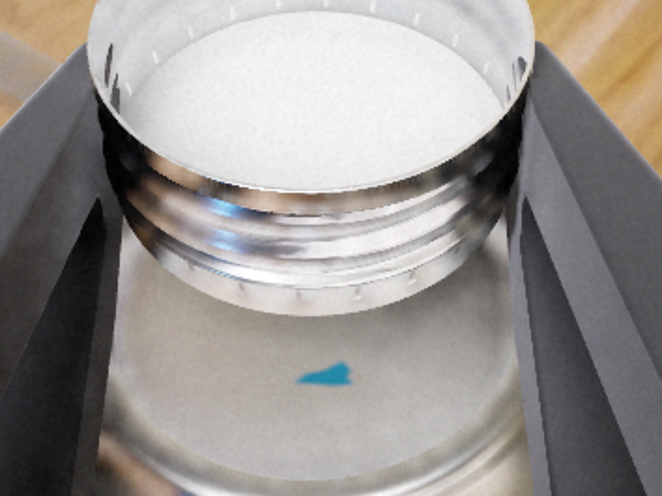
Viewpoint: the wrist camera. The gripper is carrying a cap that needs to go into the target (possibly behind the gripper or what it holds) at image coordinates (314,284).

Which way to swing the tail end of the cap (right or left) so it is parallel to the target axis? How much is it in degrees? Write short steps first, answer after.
Leading end at [314, 160]
10 mm back along its center line: [312, 83]
If it were straight, that would be at [310, 83]
The difference has a component of 2.5 px right
At about 11.15 px/mm, that's 2.5 / 11.15 = 0.2 mm
Its tail end leans asin(0.2 / 10) = 1° that way, so its leading end points left
So: 1° left
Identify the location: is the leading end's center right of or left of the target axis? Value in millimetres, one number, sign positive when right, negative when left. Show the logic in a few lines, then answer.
Leading end at [314, 160], target at [314, 284]
Gap along the axis ≈ 21.8 mm
Pushed straight in, it lands at [322, 304]
Its miss has a component of 6.1 px right
Scale that way ≈ 9.6 px/mm
Offset = 6.1 / 9.6 = 0.6 mm
So: 0.6
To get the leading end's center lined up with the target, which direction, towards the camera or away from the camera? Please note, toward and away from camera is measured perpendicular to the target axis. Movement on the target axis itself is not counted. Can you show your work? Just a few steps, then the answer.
Leading end at [314, 160], target at [314, 284]
Gap along the axis ≈ 21.8 mm
Pushed straight in, it lands at [322, 304]
Its miss has a component of 21.3 px towards the camera
Scale that way ≈ 7.78 px/mm
Offset = 21.3 / 7.78 = 2.7 mm
So: Away
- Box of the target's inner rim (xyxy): [101, 130, 527, 475]
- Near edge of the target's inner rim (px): [325, 477]
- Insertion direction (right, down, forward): [0.02, 0.77, 0.63]
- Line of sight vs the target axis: 38°
